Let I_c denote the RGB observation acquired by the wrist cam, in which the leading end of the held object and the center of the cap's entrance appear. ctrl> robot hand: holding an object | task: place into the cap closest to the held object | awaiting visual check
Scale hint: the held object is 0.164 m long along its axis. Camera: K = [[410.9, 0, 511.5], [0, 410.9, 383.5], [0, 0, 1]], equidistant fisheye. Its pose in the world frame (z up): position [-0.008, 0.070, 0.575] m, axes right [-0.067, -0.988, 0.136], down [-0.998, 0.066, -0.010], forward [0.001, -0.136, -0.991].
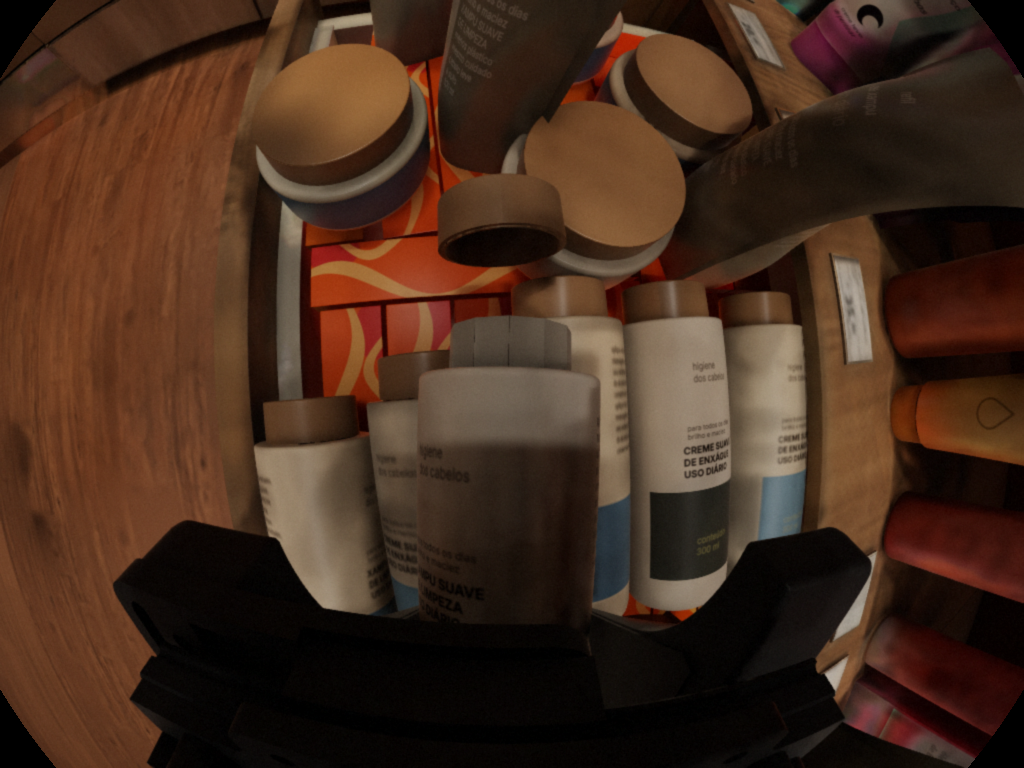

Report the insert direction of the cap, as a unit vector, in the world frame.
[1.00, 0.01, -0.01]
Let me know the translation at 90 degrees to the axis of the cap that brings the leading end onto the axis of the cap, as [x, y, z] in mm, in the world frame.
[-0.1, -0.3, -5.9]
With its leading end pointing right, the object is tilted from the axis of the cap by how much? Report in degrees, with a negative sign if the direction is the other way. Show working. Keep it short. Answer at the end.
Leading end at (510, 331)
50 mm back along its center line: (507, 484)
If it were straight, that would be at (522, 481)
The difference has a component of 14.8 px left
At about 3.06 px/mm, that's 14.8 / 3.06 = 4.8 mm
Its back end leans asin(4.8 / 50) = 6° that way, so its leading end points right
Answer: 6
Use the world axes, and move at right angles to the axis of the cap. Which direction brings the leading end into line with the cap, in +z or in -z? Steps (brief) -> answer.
Move right ≈ -0.6 mm, along [0.01, -0.99, 0.14]
Move away from the camera ≈ 5.9 mm, along [-0.01, -0.14, -0.99]
z: -0.6 × 0.14 + 5.9 × -0.99 = -5.9 mm
Answer: -z
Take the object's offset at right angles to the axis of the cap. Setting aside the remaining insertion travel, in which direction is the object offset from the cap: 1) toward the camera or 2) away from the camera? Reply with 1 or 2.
1
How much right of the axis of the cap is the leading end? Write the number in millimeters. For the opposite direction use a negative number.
0.6
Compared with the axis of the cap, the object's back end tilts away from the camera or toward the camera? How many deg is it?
toward, 5°
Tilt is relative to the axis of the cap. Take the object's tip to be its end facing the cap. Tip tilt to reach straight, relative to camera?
5° toward the camera.
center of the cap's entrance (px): (502, 249)
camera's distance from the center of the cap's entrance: 14.8 cm
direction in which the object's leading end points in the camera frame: [0.02, -1.00, 0.10]
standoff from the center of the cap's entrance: 30.5 mm
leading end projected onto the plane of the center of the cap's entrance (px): (503, 243)
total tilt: 7°
